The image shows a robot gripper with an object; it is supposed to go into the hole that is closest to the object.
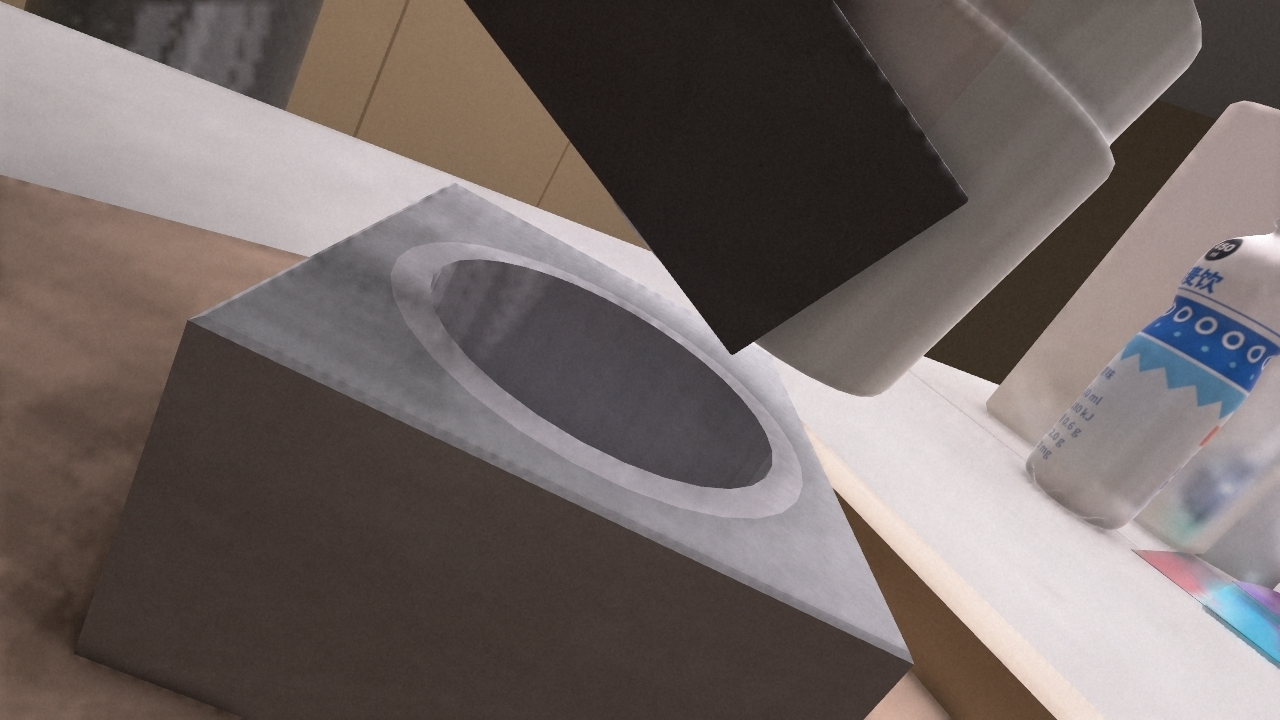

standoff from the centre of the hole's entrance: 18.6 mm
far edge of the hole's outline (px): (644, 320)
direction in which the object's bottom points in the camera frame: [-0.57, 0.71, 0.41]
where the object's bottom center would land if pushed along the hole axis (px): (680, 377)
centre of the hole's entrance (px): (611, 360)
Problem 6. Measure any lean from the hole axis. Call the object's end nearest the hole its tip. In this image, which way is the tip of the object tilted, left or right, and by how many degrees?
Left, 7 degrees
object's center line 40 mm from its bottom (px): (957, 22)
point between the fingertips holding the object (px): (845, 235)
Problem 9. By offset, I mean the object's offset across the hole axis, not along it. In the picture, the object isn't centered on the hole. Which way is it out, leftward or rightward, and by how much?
Rightward, 10.0 mm
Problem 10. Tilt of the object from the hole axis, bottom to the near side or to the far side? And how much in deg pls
far side, 6°
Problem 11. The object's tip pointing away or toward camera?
away
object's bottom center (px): (746, 274)
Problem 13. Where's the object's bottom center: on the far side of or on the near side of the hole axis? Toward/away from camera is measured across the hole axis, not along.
far side
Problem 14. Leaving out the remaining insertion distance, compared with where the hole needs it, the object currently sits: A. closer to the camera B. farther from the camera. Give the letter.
B
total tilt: 9°
